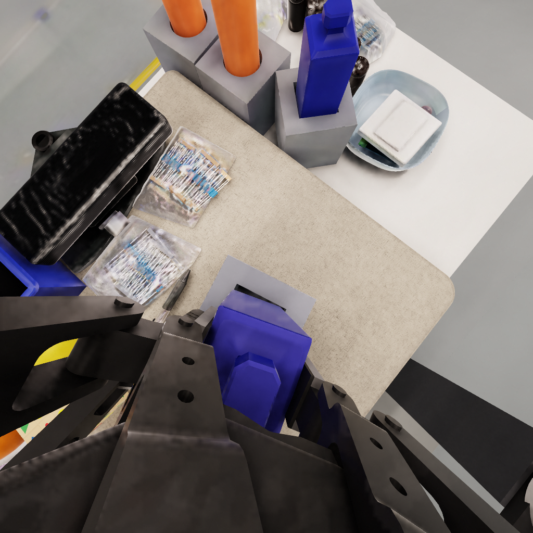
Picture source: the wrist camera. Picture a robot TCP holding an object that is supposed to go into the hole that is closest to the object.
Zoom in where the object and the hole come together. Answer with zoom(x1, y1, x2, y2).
zoom(120, 230, 330, 440)
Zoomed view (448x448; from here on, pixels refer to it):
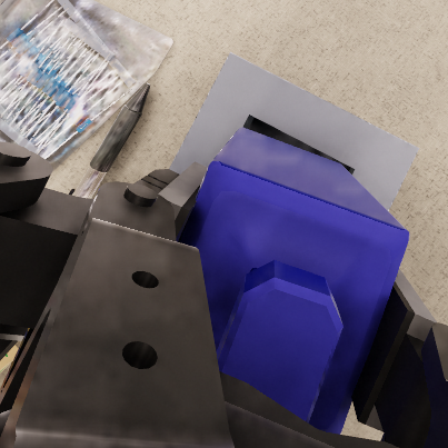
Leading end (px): [271, 198]
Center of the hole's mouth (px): [274, 195]
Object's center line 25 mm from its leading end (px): [272, 218]
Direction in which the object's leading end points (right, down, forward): [-0.11, 0.04, 0.99]
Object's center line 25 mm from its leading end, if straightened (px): [261, 215]
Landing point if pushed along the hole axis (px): [274, 194]

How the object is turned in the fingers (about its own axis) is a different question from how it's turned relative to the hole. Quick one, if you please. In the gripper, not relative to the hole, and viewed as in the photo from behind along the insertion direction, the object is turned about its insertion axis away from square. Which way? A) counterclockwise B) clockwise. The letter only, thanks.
A

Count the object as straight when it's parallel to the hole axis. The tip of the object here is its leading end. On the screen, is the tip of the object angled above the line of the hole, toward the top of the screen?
Yes

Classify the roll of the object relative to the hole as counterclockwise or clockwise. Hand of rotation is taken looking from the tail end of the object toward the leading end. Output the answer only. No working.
Counterclockwise

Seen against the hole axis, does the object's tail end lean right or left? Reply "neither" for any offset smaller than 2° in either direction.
Right
